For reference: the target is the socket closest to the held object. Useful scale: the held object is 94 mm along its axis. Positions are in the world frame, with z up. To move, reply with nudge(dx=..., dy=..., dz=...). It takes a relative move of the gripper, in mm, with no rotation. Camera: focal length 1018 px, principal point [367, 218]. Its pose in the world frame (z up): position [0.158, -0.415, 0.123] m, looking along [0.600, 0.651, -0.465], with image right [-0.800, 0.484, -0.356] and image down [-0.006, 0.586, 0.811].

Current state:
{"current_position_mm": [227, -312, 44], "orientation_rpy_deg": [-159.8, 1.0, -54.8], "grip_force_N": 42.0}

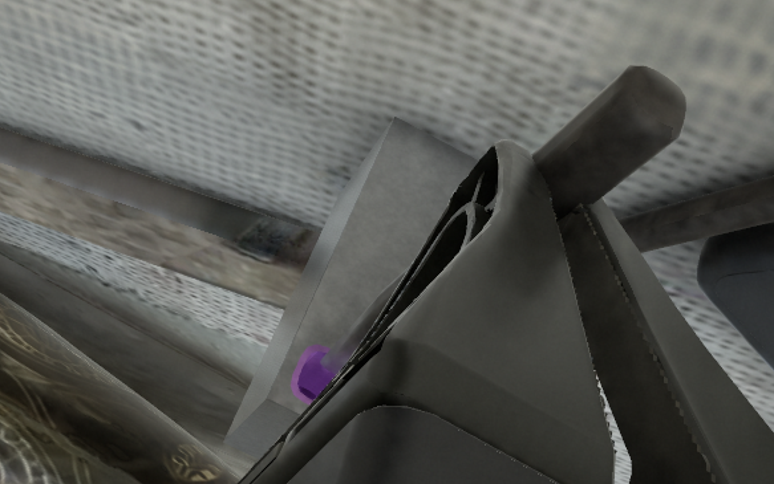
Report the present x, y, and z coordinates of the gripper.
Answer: [227, -312, 44]
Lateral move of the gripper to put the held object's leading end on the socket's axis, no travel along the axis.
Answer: nudge(dx=0, dy=-1, dz=2)
